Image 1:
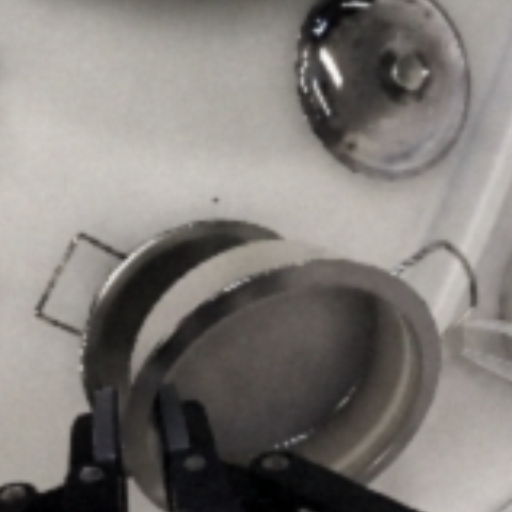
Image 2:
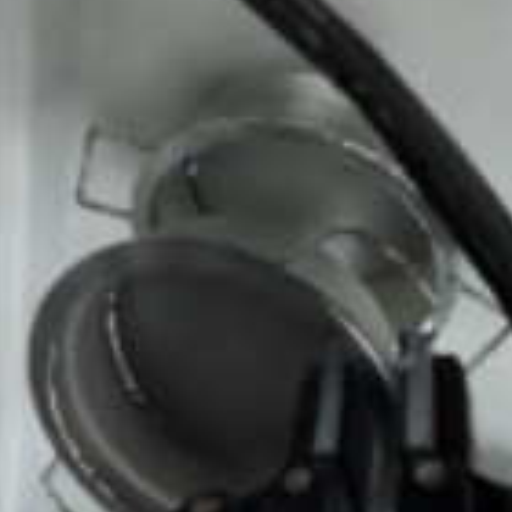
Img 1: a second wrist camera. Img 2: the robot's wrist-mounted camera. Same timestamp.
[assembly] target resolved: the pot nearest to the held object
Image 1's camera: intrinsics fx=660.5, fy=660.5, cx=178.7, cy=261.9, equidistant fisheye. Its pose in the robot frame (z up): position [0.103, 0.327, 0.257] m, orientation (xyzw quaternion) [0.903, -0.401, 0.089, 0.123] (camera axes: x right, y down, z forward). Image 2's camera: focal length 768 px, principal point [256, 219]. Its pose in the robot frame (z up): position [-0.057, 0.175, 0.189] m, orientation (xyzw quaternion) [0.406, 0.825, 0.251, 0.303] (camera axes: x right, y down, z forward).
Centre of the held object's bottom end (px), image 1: [260, 357]
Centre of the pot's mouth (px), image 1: [217, 356]
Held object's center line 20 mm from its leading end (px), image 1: [281, 395]
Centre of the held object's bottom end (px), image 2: [246, 353]
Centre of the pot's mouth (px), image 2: [286, 261]
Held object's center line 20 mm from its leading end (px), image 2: [219, 398]
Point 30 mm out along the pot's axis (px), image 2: [255, 341]
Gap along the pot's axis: 28.8 mm
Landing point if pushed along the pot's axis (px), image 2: [275, 278]
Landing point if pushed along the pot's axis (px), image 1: [230, 335]

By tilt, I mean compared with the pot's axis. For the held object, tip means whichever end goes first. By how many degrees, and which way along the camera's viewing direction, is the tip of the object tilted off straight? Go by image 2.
16° away from the camera

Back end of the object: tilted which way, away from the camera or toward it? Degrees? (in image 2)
Toward the camera, 16°

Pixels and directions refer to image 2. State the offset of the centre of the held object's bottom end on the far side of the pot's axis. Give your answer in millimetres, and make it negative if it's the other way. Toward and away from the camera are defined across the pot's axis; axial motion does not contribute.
+8.9

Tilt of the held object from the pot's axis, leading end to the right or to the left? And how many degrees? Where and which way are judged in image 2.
6° right

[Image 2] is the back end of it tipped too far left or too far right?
left

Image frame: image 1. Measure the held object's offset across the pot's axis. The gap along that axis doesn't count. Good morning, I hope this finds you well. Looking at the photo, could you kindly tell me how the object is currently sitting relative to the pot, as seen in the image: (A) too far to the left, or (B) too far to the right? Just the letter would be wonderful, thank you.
B

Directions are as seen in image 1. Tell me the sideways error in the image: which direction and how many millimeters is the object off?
Right, 4.8 mm

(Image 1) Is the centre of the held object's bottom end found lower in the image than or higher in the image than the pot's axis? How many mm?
7.5 mm higher
